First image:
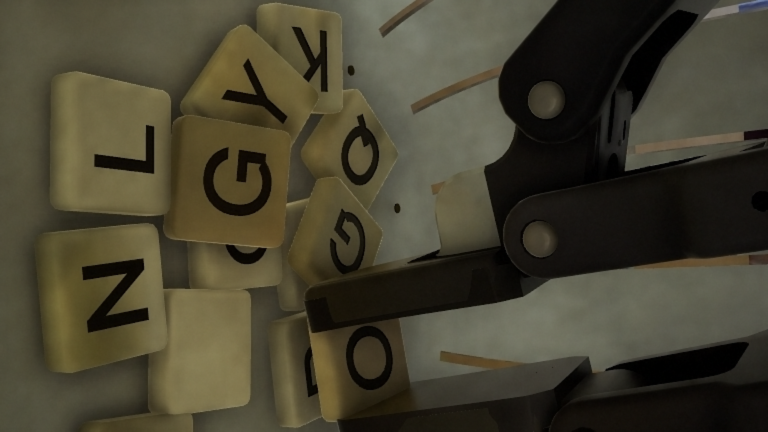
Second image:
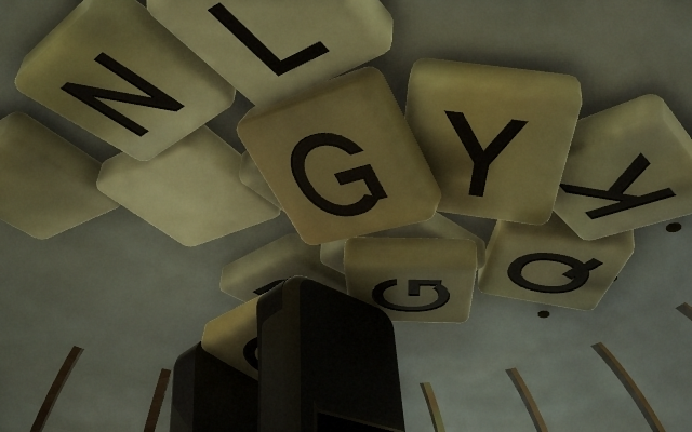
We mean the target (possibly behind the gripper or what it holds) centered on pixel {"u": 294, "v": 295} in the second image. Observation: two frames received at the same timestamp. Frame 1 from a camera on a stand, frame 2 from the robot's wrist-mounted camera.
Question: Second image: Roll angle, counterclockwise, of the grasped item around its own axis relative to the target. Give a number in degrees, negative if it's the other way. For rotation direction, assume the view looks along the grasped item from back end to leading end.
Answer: -4
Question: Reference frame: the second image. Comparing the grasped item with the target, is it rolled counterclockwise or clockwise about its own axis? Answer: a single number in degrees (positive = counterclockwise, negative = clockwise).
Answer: -4
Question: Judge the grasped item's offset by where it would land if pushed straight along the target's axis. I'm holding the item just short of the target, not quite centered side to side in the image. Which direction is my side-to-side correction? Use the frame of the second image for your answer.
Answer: Rightward.
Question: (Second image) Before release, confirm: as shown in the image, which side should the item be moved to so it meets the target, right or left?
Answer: Right
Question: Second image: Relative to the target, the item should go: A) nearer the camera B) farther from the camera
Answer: B
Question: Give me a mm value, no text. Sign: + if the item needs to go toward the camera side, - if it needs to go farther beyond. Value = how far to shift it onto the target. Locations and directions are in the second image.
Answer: -2.8
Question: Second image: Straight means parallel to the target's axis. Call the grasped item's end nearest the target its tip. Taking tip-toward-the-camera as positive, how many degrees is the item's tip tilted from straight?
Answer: -12 degrees
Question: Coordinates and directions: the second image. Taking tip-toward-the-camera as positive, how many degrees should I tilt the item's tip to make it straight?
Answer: 12 degrees
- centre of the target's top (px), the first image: [323, 364]
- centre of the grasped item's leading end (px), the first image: [351, 358]
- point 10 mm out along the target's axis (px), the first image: [369, 366]
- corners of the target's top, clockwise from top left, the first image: [285, 322], [347, 303], [357, 402], [296, 430]
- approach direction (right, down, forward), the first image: [-0.84, 0.06, 0.54]
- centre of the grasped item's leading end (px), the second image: [286, 332]
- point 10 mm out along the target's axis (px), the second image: [288, 351]
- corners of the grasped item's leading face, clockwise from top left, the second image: [201, 323], [290, 277], [370, 342], [282, 380]
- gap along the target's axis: 8.1 mm
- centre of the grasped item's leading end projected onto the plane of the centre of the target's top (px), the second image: [291, 287]
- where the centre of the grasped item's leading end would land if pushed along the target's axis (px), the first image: [314, 357]
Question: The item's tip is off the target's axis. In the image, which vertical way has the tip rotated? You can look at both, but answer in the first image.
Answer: Down
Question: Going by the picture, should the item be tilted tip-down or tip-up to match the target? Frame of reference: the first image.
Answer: tip-up
